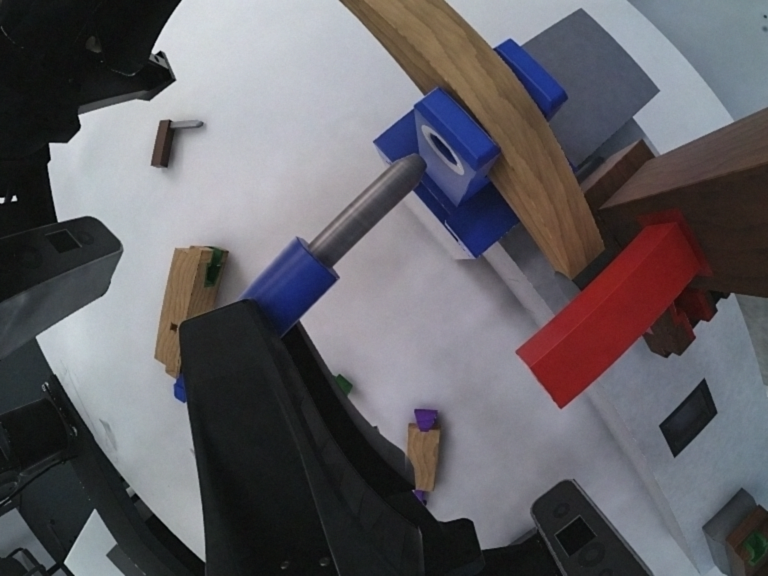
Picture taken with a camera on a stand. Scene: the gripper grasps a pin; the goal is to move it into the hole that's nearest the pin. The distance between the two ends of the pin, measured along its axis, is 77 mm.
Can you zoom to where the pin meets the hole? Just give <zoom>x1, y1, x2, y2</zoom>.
<zoom>320, 110, 470, 260</zoom>
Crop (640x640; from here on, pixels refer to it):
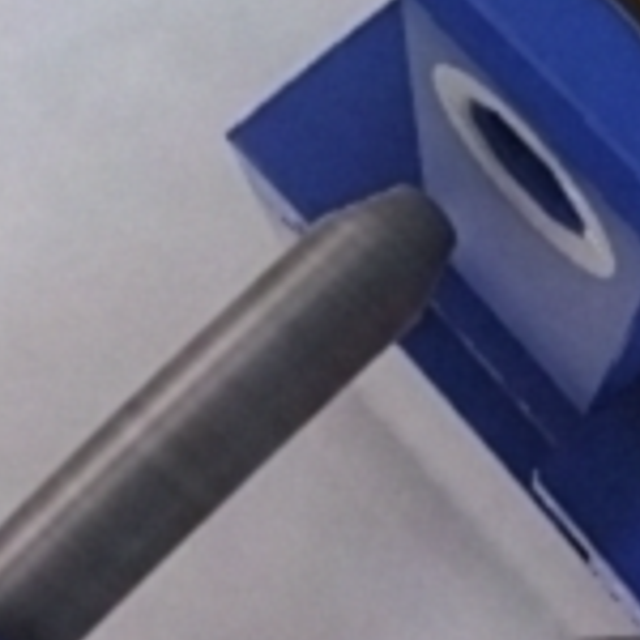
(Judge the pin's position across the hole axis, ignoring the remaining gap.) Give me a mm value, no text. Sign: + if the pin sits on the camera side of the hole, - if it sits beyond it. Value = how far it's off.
-3.5
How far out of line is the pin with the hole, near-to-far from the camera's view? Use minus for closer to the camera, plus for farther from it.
+3.5 mm
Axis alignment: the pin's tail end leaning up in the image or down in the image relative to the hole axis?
Down
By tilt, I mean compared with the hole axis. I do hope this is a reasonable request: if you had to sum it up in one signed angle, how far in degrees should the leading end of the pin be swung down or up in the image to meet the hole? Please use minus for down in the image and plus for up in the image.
-3°
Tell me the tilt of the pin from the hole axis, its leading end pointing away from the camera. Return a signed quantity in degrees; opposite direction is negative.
+7
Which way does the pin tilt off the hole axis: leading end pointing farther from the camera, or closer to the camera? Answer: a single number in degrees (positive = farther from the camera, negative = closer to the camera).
+7
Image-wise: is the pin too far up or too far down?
Too far up
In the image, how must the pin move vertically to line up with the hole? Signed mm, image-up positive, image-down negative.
-1.4 mm
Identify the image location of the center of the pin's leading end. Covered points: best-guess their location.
[432, 212]
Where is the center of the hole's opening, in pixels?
[524, 170]
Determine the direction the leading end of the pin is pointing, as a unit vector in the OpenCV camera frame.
[0.72, -0.69, -0.05]
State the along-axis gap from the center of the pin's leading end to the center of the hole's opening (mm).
5.0 mm
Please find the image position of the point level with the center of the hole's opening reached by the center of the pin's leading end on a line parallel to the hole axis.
[497, 158]
